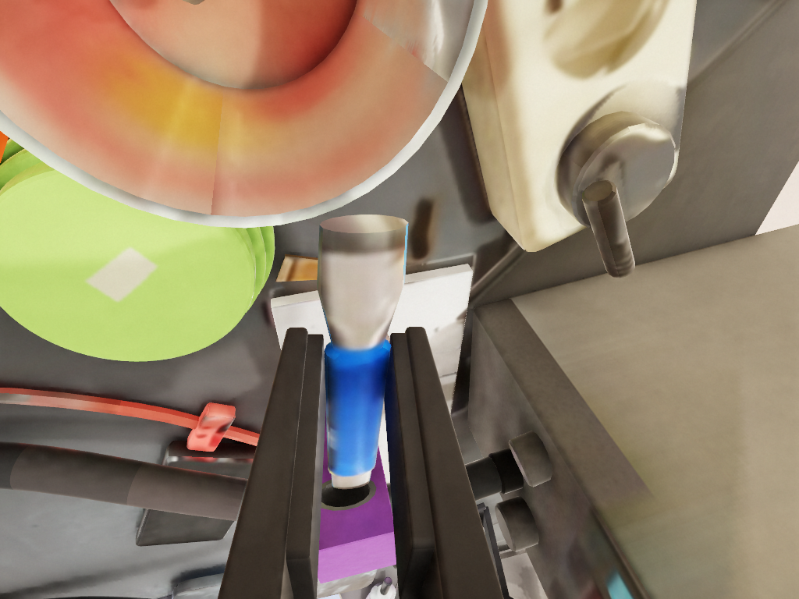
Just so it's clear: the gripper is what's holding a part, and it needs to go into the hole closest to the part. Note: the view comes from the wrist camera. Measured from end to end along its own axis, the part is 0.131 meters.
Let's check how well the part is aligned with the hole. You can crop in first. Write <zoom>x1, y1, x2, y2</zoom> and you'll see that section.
<zoom>230, 360, 420, 550</zoom>
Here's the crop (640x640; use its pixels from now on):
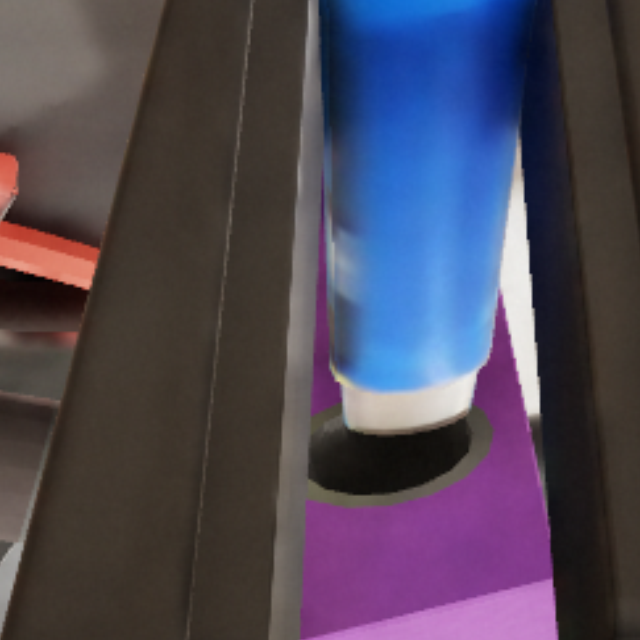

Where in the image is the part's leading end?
x=408, y=413

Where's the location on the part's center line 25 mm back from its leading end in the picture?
x=412, y=345

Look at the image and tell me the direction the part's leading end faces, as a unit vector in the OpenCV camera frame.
[-0.10, 0.60, 0.79]

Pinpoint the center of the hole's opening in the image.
x=386, y=446

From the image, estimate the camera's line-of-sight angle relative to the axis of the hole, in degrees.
26

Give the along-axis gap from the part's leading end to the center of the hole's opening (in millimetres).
2

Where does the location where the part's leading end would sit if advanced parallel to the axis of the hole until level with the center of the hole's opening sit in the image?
x=410, y=423

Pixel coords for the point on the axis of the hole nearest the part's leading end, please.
x=383, y=437

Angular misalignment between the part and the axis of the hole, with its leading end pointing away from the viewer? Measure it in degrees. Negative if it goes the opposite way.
14

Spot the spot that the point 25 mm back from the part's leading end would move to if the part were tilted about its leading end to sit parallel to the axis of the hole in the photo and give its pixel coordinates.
x=381, y=294

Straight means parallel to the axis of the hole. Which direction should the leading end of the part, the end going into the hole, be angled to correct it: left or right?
right

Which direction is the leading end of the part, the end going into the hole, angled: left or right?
left

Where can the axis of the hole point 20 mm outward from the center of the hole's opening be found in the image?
x=363, y=355

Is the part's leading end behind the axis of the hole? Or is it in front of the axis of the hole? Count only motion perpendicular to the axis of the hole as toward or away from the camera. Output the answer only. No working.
behind
